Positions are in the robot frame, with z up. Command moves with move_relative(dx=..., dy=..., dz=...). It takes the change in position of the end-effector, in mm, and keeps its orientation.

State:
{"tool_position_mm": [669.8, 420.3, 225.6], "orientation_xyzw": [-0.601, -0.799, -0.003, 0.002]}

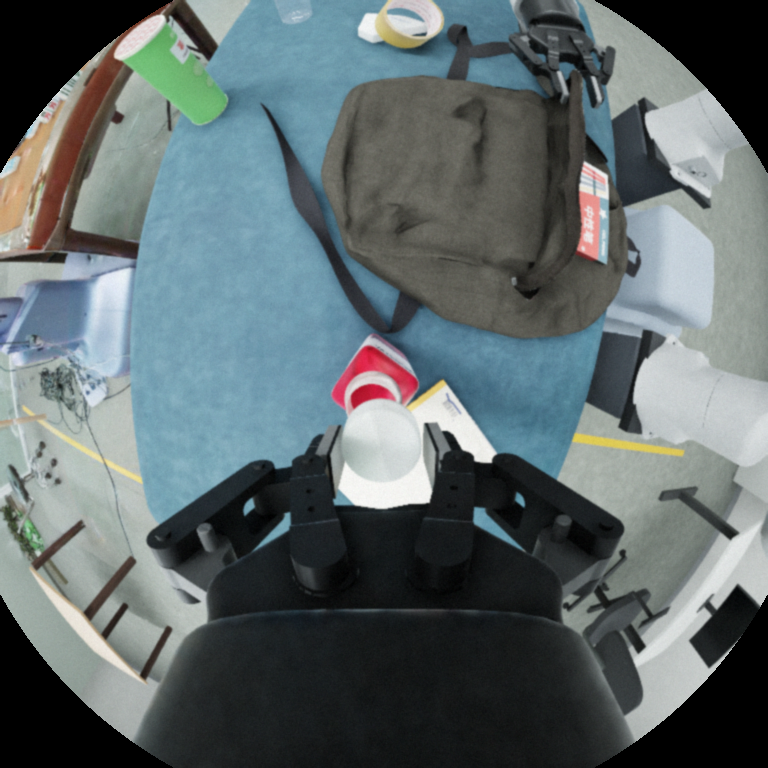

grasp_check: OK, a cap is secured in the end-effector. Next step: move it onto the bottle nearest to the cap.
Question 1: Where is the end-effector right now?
[669.8, 420.3, 225.6]
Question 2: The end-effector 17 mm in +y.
move_relative(dx=0.0, dy=17.0, dz=0.0)
